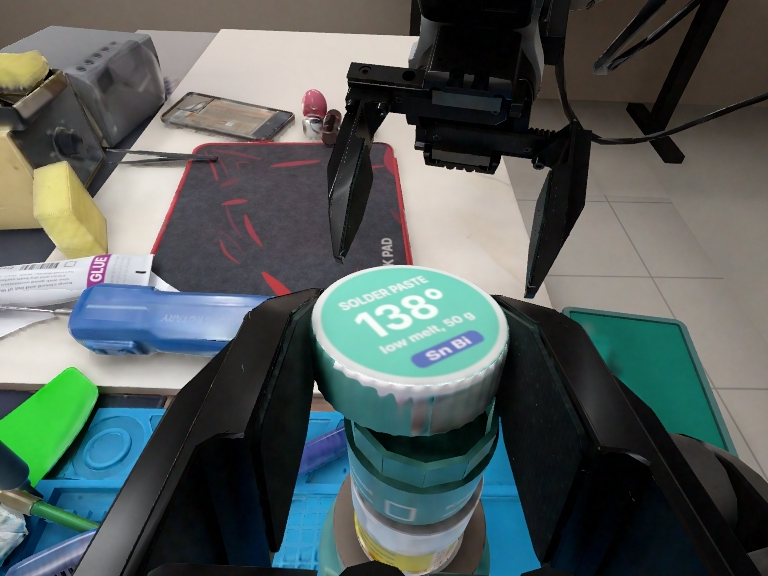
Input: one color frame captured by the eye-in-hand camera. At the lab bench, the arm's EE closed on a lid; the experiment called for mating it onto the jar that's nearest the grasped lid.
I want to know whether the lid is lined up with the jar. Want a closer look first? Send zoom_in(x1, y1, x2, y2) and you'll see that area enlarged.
zoom_in(210, 180, 590, 560)
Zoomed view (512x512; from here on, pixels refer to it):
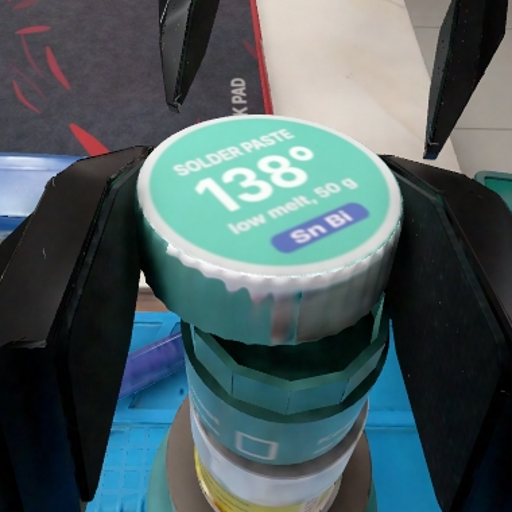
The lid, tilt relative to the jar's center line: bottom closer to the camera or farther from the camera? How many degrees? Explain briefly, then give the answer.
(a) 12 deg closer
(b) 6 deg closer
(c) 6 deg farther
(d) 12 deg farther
If it were straight, the lid would be seen about 35° from end-on
It's seen about 47° from end-on
Its top leans 47 - 35 = 12° farther from the camera, so its bottom points closer to the camera
Answer: a
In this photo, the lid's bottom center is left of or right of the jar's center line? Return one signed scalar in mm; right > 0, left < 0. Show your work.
Bottom at (263, 244), jar at (289, 287)
Gap along the axis ≈ 6.6 mm
Pushed straight on, it lands at (261, 268)
Its miss has a component of 30.3 px left
Scale that way ≈ 6.36 px/mm
Offset = 30.3 / 6.36 = 4.8 mm
Answer: -4.8
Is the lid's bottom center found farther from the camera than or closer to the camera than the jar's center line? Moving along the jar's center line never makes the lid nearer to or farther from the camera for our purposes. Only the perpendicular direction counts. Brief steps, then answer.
Bottom at (263, 244), jar at (289, 287)
Gap along the axis ≈ 6.6 mm
Pushed straight on, it lands at (261, 268)
Its miss has a component of 15.1 px farther from the camera
Scale that way ≈ 5.48 px/mm
Offset = 15.1 / 5.48 = 2.8 mm
Answer: farther
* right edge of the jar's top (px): (394, 303)
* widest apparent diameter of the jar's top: 209 px
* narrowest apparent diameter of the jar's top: 180 px
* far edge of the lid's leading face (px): (276, 172)
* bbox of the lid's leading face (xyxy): [137, 171, 390, 347]
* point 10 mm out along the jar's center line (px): (295, 251)
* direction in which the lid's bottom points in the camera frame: [-0.04, 0.83, 0.56]
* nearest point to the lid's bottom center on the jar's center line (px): (293, 264)
